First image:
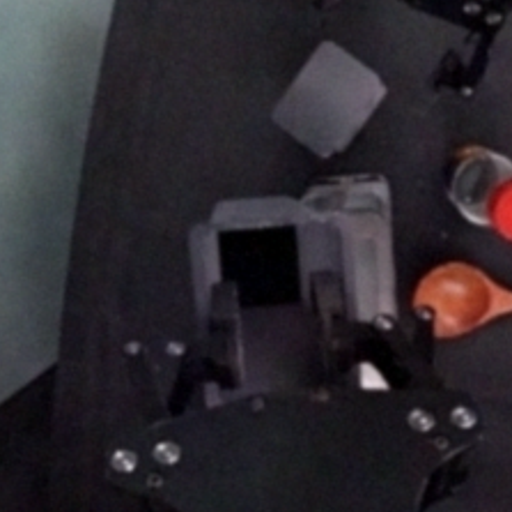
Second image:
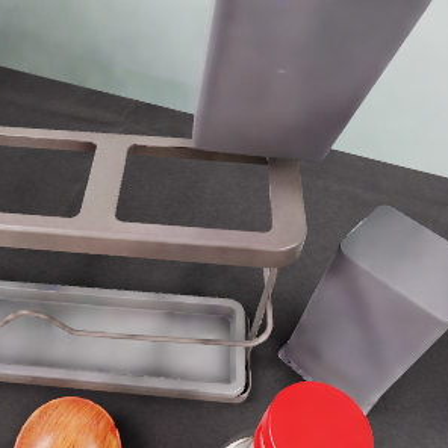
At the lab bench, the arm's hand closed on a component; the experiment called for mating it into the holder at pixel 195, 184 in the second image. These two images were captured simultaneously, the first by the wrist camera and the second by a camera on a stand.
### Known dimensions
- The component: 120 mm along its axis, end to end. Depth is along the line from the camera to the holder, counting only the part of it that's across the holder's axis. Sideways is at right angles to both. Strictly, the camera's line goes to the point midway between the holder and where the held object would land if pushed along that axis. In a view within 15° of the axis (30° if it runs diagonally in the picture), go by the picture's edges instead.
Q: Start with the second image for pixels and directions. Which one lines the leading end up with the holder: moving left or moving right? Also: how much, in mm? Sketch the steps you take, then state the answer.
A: Leading end at [259, 116], holder at [195, 184]
Gap along the axis ≈ 7.7 mm
Pushed straight in, it lands at [256, 129]
Its miss has a component of 52.4 px right
Scale that way ≈ 2.31 px/mm
Offset = 52.4 / 2.31 = 22.7 mm
Answer: left, 22.7 mm
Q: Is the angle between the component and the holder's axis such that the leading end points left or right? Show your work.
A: Leading end at [259, 116]
50 mm back along its center line: [292, 27]
If it were straight, that would be at [282, 3]
The difference has a component of 12.3 px right
At about 2.86 px/mm, that's 12.3 / 2.86 = 4.3 mm
Its back end leans asin(4.3 / 50) = 5° that way, so its leading end points left
Answer: left
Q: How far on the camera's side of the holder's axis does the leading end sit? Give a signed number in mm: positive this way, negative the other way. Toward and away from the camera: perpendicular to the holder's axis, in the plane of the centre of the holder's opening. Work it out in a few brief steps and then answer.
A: The second image: leading end at [259, 116], holder at [195, 184]
The first image: leading end at [258, 253], holder at [335, 294]
Let g be the gap along the axis, d the offset away from the second image's camera, and s the offset to the right in the second image
s ≈ 22.7 mm
In the second image it looks 32.6 mm out along the axis: 0.7 g + 0.71 d - 0.06 s = 32.6
In the first image it looks -43.8 mm across the axis (right is positive): -0.98 d - 0.19 s = -43.8
Solving: g = 7.6 mm, d = 40.3 mm
Answer: -40.3
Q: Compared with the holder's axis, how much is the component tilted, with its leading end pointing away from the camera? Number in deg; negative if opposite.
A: 15
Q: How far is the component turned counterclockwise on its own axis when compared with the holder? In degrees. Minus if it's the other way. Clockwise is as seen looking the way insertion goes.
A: 0
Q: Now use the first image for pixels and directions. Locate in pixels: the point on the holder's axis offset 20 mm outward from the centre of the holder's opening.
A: [332, 307]
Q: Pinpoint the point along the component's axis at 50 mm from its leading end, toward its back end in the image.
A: [264, 273]
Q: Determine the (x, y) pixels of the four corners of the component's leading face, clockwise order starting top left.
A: [212, 201], [295, 194], [303, 303], [221, 310]
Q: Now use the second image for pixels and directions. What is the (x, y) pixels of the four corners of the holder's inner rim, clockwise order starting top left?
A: [128, 143], [268, 152], [273, 233], [112, 221]
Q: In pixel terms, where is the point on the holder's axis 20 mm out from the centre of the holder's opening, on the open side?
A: [198, 148]
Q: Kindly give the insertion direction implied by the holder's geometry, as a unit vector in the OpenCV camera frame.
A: [0.00, 0.61, 0.79]
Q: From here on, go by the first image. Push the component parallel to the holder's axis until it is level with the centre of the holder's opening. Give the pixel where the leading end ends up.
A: [261, 250]
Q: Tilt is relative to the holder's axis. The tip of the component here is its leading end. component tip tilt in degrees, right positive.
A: -12
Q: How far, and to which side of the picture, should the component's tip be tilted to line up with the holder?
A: 12° to the right
